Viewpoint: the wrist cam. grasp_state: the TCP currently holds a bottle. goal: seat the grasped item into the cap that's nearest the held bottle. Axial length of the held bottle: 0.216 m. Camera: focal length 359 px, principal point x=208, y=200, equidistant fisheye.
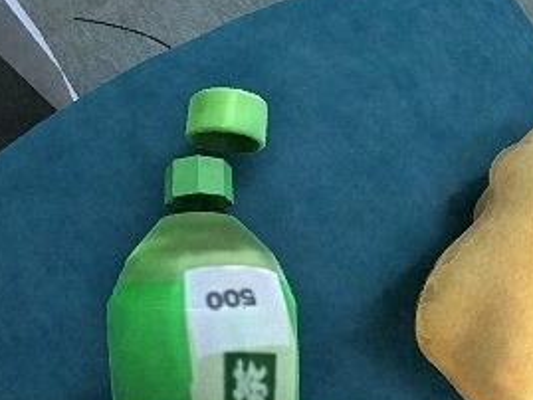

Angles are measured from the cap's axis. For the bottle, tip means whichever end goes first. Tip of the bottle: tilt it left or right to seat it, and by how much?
Right by 7°
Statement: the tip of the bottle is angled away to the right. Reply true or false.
false
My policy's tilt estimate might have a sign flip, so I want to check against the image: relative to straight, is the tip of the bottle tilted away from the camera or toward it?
The tip is tilted away from the camera.
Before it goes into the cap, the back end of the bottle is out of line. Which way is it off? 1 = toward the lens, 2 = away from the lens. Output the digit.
1
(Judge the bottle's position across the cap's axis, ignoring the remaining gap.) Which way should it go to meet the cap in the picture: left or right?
Right
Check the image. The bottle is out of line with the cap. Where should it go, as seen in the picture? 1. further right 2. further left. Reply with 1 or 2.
1
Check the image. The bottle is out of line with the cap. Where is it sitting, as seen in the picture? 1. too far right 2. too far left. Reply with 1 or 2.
2
